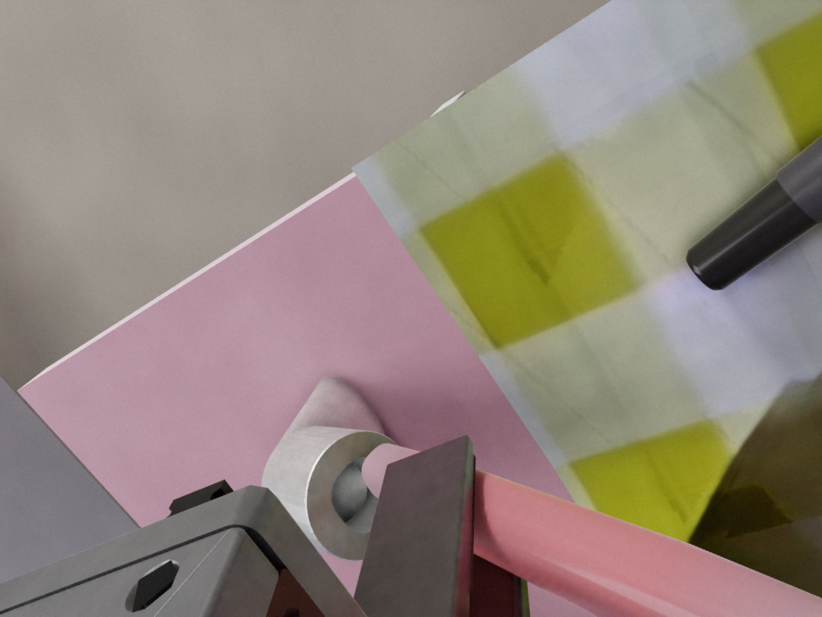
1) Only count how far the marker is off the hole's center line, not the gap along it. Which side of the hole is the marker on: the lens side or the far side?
the lens side
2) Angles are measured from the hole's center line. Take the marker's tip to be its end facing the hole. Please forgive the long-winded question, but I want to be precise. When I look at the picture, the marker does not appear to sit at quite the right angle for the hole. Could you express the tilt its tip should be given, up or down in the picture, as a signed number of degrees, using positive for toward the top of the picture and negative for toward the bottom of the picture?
-7°
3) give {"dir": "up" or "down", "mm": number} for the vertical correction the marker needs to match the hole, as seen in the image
{"dir": "down", "mm": 8}
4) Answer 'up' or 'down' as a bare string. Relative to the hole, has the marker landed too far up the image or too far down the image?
up
